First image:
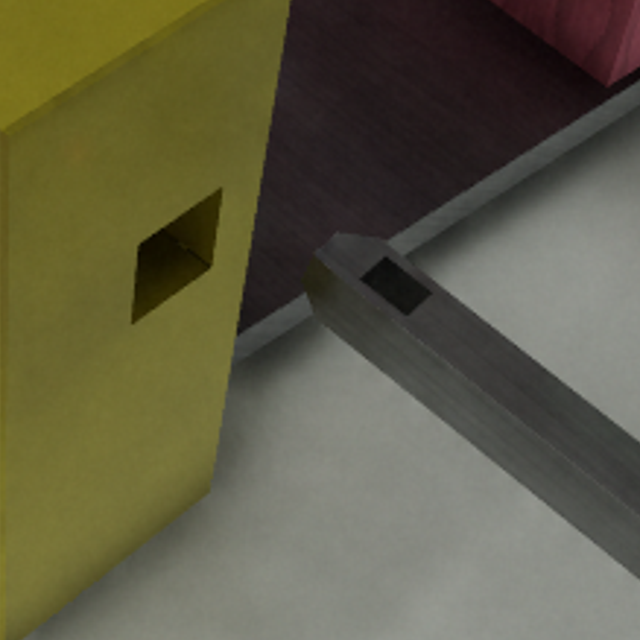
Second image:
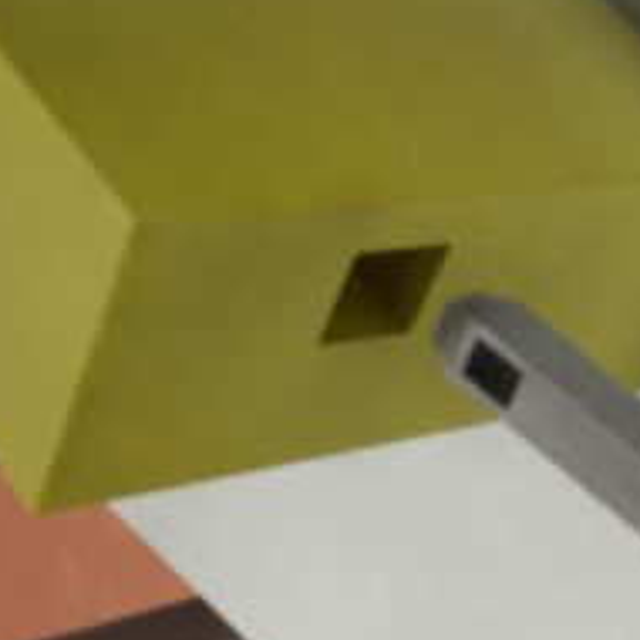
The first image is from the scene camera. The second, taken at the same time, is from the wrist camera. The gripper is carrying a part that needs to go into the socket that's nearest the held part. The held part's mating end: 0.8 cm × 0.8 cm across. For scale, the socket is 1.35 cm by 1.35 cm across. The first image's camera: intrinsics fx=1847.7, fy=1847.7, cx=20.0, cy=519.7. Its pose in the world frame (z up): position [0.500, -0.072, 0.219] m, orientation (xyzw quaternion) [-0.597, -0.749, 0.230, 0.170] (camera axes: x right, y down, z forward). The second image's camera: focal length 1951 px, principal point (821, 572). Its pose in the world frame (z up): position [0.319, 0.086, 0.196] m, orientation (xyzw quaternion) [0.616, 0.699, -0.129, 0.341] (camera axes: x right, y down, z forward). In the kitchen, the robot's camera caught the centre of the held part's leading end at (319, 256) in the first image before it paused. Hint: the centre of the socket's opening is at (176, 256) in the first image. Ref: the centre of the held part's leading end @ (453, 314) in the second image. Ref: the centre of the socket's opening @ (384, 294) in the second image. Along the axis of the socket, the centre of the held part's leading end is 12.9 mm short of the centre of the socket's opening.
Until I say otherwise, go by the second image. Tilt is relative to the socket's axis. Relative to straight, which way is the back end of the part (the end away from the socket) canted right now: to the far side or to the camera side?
Far side

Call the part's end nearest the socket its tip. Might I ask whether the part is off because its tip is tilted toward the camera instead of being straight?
Yes

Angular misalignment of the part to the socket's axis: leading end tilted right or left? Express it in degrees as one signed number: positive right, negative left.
-9

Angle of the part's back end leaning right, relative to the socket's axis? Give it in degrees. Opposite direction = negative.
9

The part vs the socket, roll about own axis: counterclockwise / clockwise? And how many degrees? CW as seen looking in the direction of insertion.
2 degrees clockwise

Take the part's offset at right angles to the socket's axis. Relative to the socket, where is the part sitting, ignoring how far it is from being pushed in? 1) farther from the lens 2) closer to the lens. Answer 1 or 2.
2

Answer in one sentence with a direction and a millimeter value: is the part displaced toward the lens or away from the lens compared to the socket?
It is displaced 8.8 mm toward the lens.

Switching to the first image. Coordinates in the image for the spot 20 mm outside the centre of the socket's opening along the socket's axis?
(307, 357)

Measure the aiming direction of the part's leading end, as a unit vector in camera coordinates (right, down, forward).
[-0.72, -0.64, 0.25]

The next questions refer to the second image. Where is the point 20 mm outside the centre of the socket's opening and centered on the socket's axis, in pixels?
(487, 416)

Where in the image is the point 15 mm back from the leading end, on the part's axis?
(556, 397)

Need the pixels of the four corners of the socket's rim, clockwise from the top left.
(356, 253), (451, 243), (410, 332), (316, 346)

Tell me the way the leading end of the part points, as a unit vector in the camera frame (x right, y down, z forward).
[-0.76, -0.61, 0.24]

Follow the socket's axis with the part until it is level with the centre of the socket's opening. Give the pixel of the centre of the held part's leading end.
(384, 235)

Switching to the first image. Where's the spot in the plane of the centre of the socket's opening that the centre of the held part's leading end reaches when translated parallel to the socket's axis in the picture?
(234, 193)
